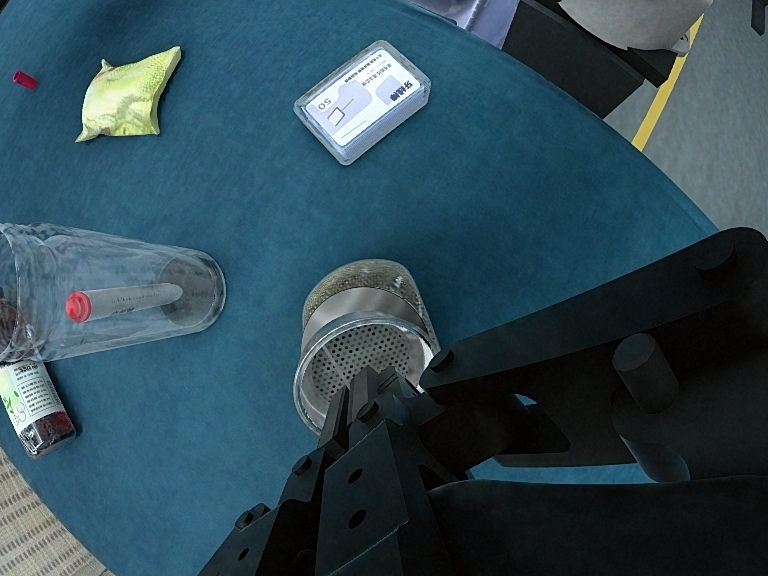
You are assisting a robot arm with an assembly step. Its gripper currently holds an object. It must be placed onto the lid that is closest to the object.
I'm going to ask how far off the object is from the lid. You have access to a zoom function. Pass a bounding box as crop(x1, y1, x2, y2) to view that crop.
crop(250, 200, 510, 460)
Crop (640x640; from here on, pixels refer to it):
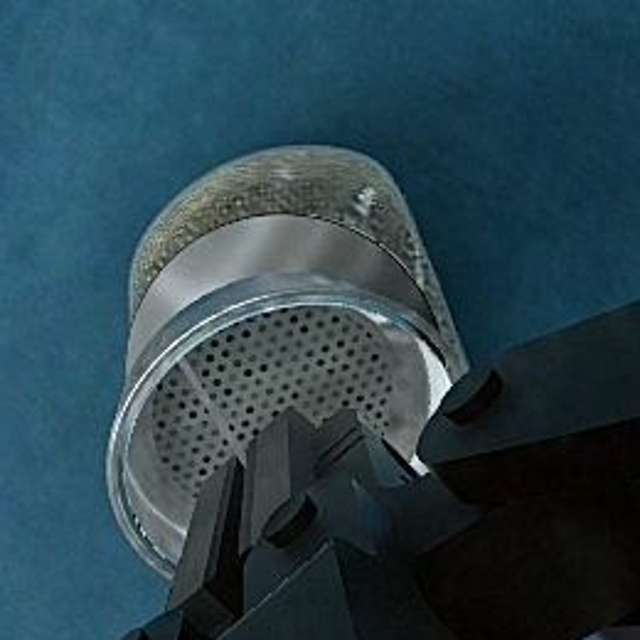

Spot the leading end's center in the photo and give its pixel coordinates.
(275, 412)

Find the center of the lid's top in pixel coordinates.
(282, 376)

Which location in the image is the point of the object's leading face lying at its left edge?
(125, 434)

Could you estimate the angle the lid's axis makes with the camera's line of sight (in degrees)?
11

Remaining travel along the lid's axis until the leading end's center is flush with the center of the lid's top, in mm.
Can't tell exactly from nearly end-on: probably 42 to 61 mm. A look from the side would help.

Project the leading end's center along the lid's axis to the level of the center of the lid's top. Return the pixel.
(303, 364)

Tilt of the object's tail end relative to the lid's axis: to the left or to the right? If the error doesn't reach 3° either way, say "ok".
right

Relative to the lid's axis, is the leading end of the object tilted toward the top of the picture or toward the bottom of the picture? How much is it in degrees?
18° up

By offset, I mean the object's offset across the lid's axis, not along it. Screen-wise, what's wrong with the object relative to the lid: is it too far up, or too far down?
It's too far up on the screen.

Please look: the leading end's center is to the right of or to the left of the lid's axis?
right

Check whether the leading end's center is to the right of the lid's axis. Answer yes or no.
yes
